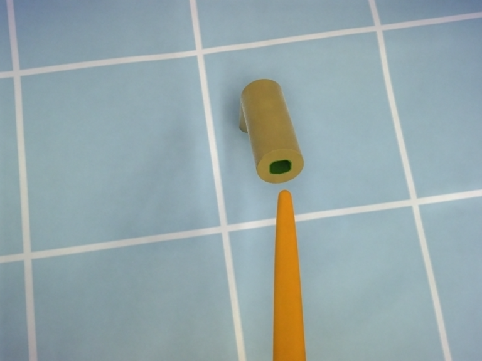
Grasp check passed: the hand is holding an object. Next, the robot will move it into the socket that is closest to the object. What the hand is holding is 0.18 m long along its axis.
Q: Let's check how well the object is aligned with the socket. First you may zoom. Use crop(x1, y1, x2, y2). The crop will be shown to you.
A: crop(220, 100, 370, 250)
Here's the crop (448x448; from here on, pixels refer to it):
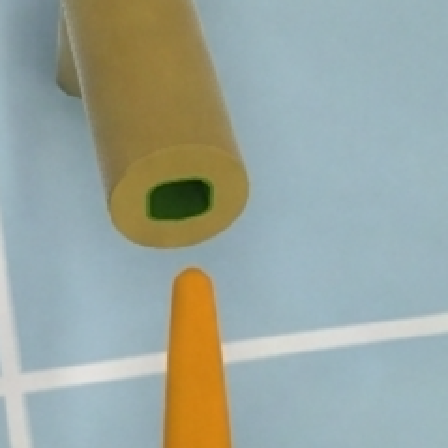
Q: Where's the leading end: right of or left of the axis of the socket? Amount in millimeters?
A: left, 1 mm
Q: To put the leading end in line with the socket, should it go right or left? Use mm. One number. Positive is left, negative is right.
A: -1
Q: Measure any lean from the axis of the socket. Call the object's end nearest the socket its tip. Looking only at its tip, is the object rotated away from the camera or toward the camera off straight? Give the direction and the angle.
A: Toward the camera, 4.4°
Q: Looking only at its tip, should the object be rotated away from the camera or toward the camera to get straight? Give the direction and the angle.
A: Away from the camera, 4.4°
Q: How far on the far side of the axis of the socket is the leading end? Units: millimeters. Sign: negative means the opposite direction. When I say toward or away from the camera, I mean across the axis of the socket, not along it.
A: -3
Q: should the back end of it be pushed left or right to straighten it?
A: right
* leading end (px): (192, 270)
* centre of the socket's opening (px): (179, 200)
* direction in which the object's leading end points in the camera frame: [0.03, -0.81, 0.58]
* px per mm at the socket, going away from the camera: 6.1
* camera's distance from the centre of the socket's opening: 17.8 cm
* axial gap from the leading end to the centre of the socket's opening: 12 mm
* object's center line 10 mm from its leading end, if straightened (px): (211, 343)
